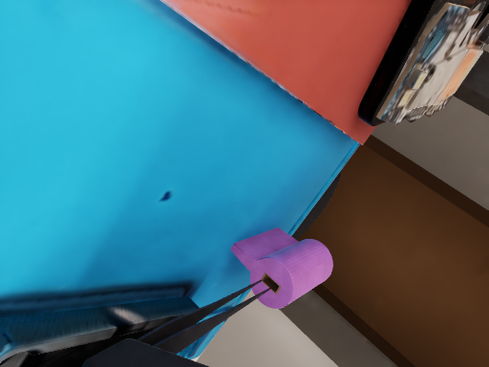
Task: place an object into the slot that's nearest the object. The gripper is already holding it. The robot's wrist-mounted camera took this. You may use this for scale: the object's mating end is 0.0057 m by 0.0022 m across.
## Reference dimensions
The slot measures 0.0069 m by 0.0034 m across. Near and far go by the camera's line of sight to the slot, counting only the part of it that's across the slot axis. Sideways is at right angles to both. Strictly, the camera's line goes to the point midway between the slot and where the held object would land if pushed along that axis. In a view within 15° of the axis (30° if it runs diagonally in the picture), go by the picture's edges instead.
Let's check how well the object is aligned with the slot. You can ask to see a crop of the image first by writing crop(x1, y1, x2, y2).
crop(210, 230, 310, 330)
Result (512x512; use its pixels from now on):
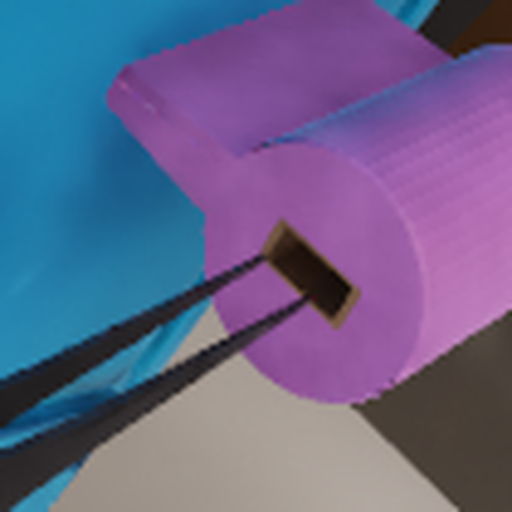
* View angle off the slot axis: 38°
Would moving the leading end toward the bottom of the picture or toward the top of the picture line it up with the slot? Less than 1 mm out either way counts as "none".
none
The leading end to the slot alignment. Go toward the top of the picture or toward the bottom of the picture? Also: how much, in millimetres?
0.5 mm down
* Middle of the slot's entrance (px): (309, 273)
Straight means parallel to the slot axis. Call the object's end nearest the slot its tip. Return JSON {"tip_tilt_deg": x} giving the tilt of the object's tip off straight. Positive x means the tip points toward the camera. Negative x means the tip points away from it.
{"tip_tilt_deg": 4}
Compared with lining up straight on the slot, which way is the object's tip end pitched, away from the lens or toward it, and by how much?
Toward the lens, 4°
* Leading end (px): (288, 277)
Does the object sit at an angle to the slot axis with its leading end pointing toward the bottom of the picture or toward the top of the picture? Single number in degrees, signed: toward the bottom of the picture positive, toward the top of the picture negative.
-1
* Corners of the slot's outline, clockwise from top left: (285, 225), (353, 288), (332, 321), (266, 258)
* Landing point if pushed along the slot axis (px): (310, 264)
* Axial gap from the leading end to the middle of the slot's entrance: 3.1 mm
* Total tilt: 4°
